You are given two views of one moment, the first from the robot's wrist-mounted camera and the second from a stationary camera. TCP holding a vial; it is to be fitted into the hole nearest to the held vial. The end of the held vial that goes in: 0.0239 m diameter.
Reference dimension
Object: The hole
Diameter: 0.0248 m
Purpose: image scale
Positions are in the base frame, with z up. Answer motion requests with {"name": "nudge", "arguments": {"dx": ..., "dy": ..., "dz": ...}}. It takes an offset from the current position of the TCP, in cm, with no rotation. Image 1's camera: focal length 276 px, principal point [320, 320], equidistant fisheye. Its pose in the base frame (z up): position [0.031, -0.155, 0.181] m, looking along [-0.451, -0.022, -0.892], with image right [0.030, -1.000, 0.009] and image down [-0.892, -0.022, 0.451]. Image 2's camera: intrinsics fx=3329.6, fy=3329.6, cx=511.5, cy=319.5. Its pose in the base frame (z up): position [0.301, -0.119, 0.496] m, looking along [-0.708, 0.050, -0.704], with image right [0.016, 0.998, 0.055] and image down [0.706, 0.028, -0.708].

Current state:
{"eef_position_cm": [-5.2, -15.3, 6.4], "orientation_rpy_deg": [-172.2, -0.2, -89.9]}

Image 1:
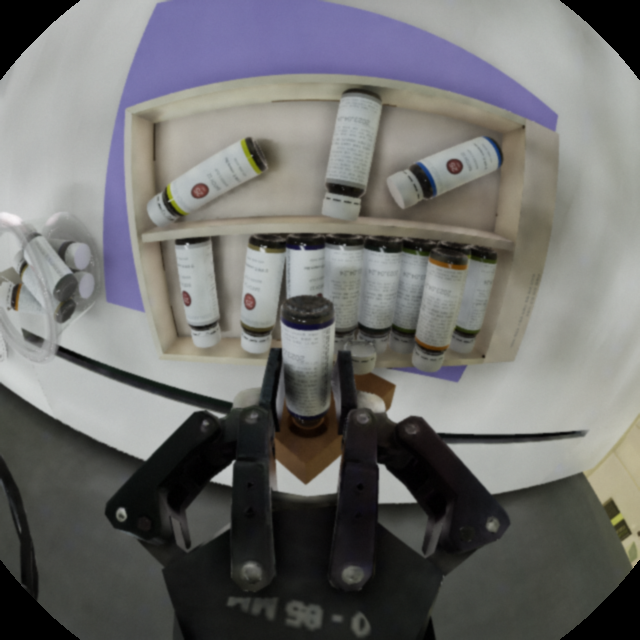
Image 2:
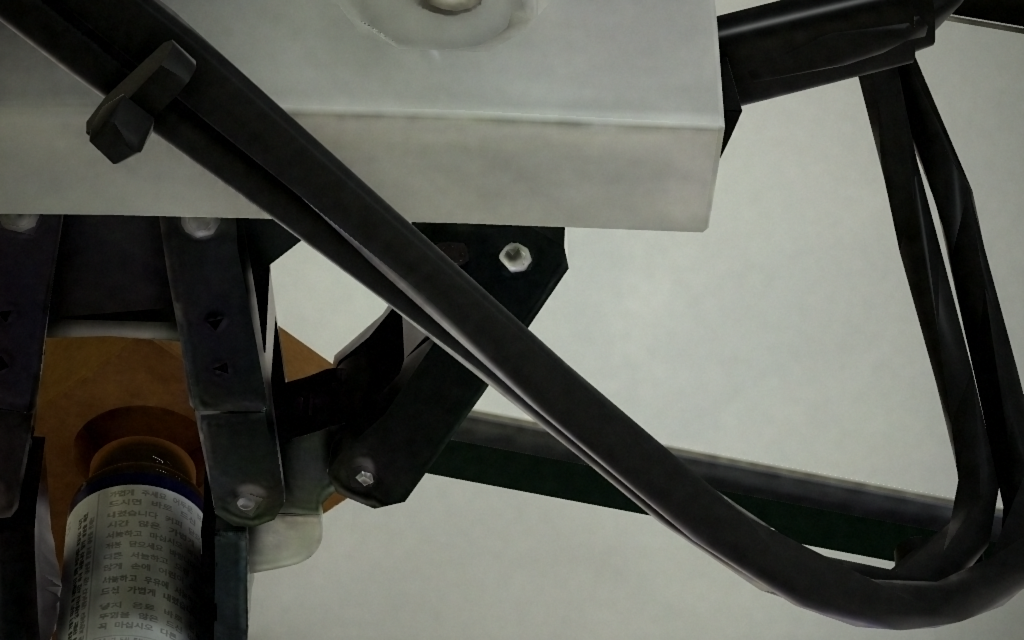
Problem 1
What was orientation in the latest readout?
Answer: [-172.2, -0.2, -89.9]
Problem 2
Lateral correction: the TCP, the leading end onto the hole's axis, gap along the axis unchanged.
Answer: {"name": "nudge", "arguments": {"dx": 0.0, "dy": 0.0, "dz": -0.1}}
